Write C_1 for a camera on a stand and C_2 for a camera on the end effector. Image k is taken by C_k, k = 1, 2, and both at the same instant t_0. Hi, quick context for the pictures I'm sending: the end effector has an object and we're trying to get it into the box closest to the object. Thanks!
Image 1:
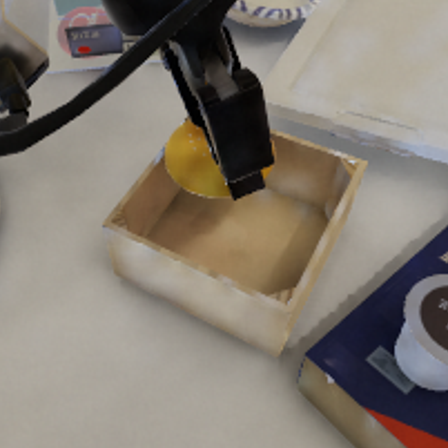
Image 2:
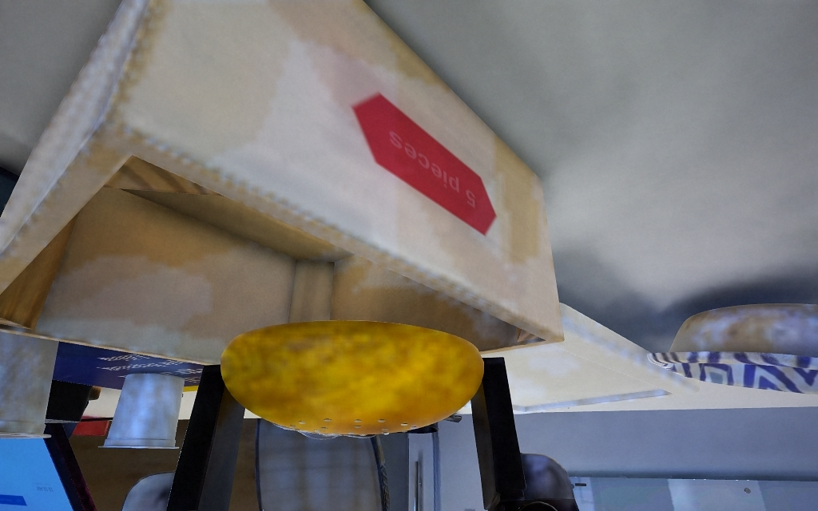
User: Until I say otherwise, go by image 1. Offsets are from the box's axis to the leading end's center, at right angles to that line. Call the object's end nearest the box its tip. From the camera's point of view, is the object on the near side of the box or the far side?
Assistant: The far side.
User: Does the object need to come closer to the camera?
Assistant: Yes.
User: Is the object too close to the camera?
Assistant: No.
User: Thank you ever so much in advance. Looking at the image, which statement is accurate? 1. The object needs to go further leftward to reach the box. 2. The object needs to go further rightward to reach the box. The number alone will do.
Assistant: 2
